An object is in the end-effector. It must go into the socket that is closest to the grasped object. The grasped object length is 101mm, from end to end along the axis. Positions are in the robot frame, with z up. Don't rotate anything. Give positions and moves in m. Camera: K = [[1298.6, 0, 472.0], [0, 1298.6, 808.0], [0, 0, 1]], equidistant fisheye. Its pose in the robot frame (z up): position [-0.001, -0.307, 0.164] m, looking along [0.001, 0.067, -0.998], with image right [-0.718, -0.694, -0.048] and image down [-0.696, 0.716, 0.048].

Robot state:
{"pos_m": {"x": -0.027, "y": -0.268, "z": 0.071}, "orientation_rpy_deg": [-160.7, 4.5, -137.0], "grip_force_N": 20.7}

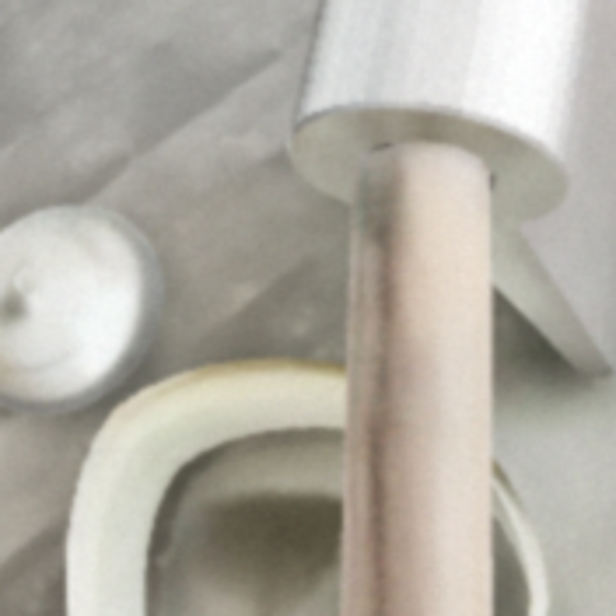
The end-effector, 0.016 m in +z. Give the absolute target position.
{"x": -0.027, "y": -0.268, "z": 0.087}
